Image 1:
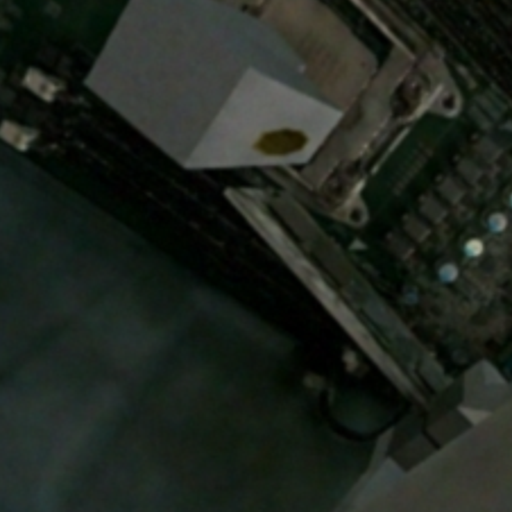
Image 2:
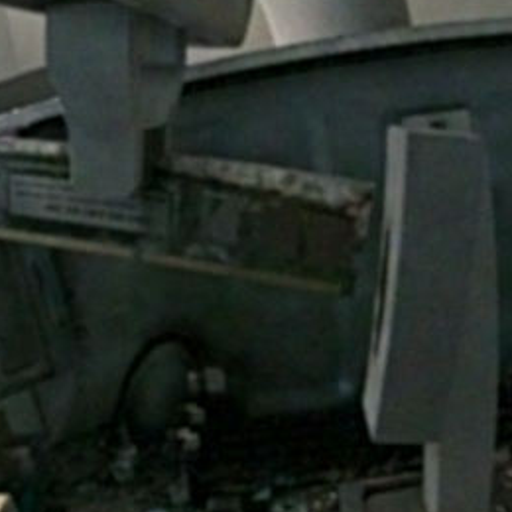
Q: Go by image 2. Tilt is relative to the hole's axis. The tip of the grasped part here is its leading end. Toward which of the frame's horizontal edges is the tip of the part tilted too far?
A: Toward the bottom edge
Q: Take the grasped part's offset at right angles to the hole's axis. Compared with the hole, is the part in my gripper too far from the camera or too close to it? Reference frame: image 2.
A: It's too far from the camera.
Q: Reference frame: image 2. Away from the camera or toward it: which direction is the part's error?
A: Away from the camera.
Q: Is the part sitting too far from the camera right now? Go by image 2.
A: Yes
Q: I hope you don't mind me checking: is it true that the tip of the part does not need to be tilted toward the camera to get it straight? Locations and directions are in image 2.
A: Yes
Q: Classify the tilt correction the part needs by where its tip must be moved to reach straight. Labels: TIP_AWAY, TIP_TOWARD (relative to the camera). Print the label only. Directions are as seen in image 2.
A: TIP_AWAY
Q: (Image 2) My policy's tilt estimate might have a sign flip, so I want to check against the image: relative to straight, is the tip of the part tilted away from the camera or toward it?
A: The tip is tilted toward the camera.
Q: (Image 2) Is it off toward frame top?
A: Yes
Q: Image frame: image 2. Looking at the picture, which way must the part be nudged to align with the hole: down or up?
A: Down
